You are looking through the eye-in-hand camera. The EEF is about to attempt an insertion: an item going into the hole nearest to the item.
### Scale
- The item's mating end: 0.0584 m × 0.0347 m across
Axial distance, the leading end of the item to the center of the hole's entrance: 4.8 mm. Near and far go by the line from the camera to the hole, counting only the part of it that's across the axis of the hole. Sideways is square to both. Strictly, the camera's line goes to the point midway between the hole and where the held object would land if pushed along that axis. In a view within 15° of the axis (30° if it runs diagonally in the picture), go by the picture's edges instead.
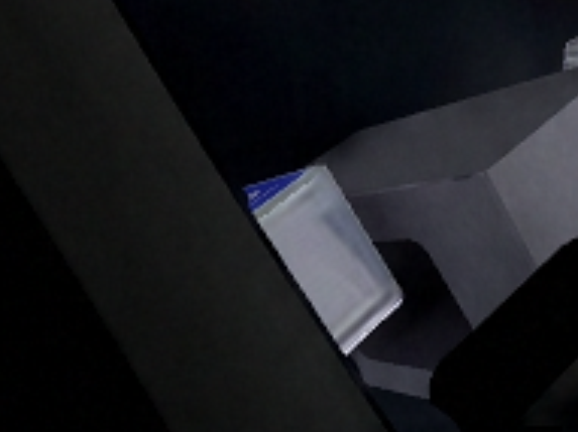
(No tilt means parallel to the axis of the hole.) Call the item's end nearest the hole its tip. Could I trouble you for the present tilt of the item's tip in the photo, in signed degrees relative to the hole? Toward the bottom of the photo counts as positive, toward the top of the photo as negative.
-2.5°

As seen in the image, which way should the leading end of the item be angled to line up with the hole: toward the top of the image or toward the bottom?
bottom

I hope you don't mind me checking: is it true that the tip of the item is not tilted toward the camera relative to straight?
Yes

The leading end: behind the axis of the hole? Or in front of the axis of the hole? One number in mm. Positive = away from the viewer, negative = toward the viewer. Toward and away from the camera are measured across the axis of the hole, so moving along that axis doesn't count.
1.3

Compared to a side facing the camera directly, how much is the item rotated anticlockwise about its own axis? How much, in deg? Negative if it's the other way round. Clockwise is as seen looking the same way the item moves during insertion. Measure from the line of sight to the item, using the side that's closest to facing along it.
-14.4

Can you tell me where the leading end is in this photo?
[305, 238]

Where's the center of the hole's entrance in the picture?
[387, 308]

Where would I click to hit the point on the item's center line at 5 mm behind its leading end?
[290, 250]

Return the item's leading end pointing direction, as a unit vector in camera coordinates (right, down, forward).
[0.67, -0.51, 0.54]

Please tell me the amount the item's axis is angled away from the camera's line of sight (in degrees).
63.0

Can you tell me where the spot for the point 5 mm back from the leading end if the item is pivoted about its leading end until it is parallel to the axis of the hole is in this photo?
[289, 249]

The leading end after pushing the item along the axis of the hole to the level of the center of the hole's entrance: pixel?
[321, 226]
